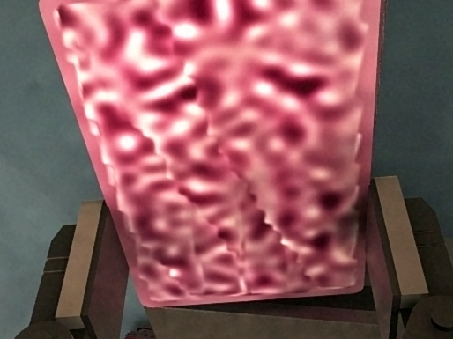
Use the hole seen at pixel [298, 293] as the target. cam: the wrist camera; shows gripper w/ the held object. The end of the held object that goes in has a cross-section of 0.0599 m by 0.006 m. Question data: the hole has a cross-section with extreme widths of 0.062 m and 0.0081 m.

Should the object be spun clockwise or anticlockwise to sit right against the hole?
clockwise
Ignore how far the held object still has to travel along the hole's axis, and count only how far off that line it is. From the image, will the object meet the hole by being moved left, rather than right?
No
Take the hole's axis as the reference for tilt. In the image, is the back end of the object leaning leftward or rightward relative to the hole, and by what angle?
Rightward, 3°
